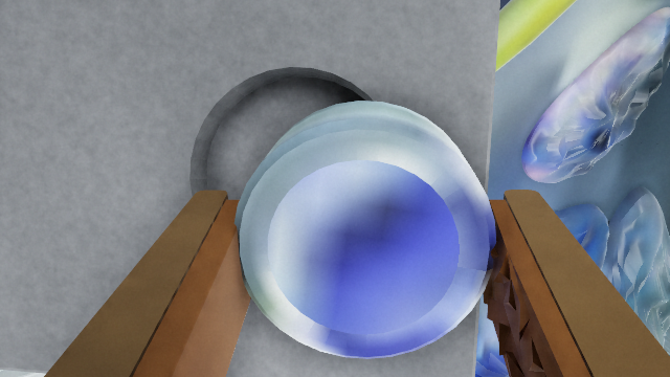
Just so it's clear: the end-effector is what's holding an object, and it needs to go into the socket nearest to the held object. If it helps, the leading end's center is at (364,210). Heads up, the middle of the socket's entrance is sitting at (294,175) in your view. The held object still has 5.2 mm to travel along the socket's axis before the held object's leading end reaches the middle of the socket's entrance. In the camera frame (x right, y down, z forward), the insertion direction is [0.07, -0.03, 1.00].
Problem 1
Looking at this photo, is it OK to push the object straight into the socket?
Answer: No. Tilt the object's rear end 17 deg toward the top of the picture, pivoting on its leading end. Shift the object 10.7 mm to the left and 5.0 mm toward the top of the picture. Then push it straight in.
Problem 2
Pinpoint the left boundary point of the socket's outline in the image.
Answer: (189,175)
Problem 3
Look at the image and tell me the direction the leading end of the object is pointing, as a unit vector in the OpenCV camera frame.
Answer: [0.07, -0.32, 0.94]
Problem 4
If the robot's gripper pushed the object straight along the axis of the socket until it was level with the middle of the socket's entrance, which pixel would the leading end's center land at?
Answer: (364,208)
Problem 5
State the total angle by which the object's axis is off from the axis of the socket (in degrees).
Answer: 17 deg
